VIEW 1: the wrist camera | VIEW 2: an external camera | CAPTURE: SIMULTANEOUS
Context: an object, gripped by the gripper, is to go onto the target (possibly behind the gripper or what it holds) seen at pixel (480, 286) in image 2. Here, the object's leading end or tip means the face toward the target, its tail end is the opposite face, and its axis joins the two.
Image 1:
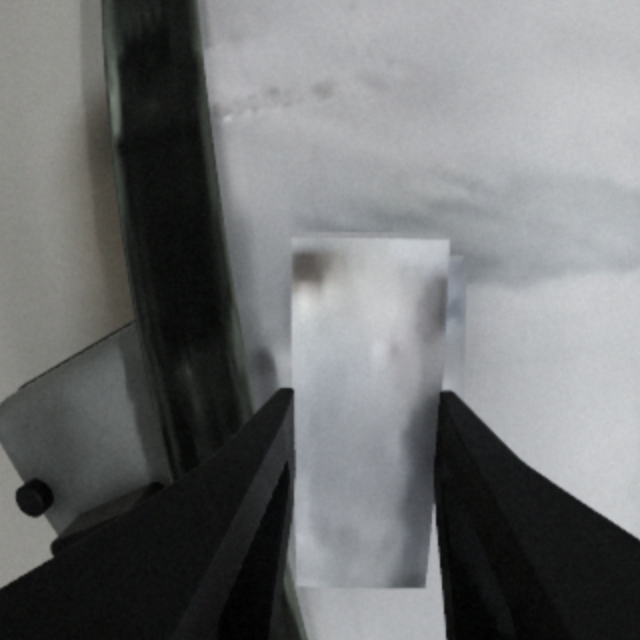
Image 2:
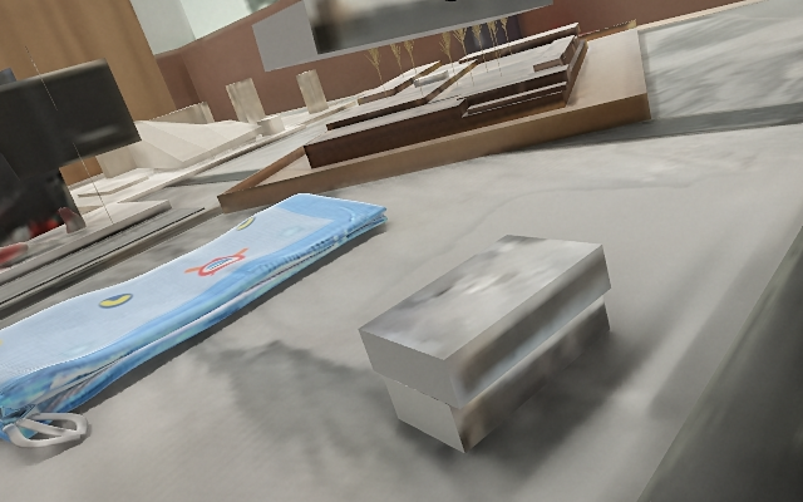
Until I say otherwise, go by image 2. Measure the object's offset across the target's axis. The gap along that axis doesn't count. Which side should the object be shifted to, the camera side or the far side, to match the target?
The far side, 17 mm.
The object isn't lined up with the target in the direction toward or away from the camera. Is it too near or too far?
Too near
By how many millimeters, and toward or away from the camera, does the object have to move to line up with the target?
17 mm away from the camera.
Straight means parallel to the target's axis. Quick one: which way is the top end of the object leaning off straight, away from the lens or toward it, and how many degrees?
Away from the lens, 3°
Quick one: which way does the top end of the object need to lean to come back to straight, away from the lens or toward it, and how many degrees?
Toward the lens, 3°
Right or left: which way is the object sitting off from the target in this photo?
right
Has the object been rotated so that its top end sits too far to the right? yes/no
yes
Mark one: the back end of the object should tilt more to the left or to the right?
left
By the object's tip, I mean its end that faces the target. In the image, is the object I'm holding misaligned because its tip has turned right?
No
